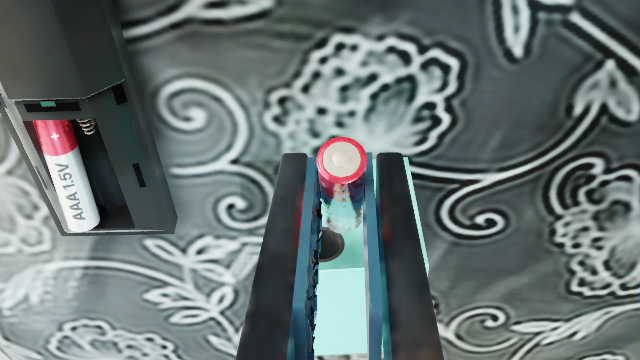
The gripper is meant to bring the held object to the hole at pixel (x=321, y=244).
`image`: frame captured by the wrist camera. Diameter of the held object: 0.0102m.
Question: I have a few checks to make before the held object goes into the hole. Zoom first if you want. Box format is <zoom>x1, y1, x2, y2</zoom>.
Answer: <zoom>210, 0, 530, 320</zoom>
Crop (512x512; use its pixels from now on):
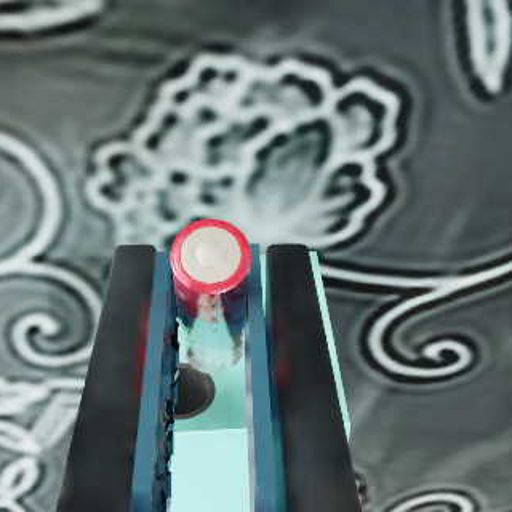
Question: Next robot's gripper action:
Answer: Swing the held object's tail end 27 deg away from the viewer, pivoting on its leading end. Move the held object 0.0064 m to the left and 0.0071 m away from the viewer. Then slide it straight in.
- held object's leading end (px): [213, 344]
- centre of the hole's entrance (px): [178, 390]
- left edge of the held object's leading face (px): [182, 346]
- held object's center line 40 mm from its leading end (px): [210, 263]
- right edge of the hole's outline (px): [209, 389]
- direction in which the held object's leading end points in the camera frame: [0.04, 0.31, 0.95]
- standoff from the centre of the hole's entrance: 0.0201 m
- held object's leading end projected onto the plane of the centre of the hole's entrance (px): [214, 420]
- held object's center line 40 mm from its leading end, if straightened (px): [210, 152]
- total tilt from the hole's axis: 27 deg
